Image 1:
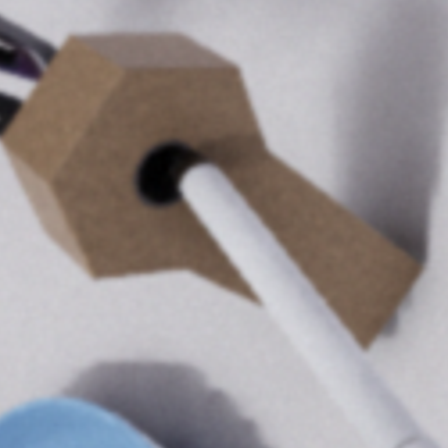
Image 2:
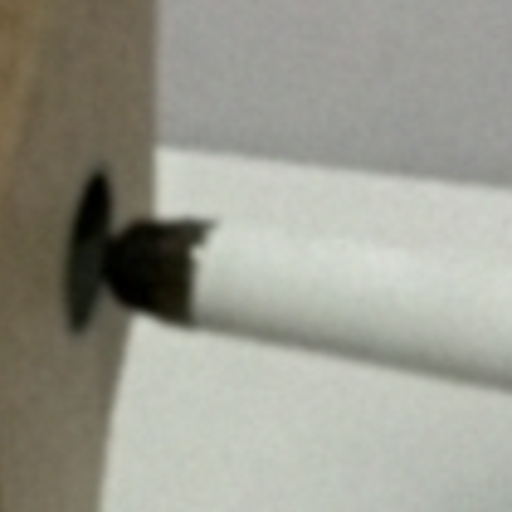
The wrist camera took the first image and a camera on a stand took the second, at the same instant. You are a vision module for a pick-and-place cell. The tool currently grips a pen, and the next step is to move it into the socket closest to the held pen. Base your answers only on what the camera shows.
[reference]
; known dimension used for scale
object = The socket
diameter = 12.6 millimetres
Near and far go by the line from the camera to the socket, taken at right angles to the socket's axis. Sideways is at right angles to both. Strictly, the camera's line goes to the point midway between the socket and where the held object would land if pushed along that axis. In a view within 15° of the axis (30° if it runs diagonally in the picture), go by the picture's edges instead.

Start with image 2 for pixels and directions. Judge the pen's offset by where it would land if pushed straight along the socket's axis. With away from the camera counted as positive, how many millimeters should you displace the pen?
-4 mm
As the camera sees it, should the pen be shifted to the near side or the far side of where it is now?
the near side
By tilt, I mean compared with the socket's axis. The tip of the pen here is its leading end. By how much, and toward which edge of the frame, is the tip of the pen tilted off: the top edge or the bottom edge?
2° toward the top edge
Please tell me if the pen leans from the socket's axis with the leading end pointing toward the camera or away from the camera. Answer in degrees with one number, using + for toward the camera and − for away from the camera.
-10
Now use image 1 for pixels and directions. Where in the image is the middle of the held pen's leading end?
(183, 159)
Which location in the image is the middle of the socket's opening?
(166, 174)
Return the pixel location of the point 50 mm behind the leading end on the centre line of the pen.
(294, 303)
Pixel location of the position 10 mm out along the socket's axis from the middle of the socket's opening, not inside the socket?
(191, 193)
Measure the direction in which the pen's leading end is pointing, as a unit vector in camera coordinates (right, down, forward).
[-0.45, -0.68, 0.58]
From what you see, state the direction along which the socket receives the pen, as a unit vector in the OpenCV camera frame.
[-0.55, -0.55, 0.63]
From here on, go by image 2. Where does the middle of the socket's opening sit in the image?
(90, 253)
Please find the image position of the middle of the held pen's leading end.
(107, 259)
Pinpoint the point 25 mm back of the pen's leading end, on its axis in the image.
(427, 317)
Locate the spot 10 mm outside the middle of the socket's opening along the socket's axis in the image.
(218, 271)
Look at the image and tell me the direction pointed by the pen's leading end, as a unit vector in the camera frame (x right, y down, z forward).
[-0.87, -0.22, 0.43]
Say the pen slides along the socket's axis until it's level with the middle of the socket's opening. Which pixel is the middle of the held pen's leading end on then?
(102, 258)
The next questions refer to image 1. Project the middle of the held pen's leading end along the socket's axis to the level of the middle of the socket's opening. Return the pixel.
(182, 159)
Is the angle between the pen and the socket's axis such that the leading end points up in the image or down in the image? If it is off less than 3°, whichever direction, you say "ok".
Up
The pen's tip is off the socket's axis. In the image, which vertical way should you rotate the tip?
Down
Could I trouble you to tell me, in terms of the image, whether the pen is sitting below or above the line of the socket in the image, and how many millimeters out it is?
Above, 4 mm
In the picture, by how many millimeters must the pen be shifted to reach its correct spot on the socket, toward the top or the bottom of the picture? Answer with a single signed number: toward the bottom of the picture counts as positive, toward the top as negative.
+4 mm
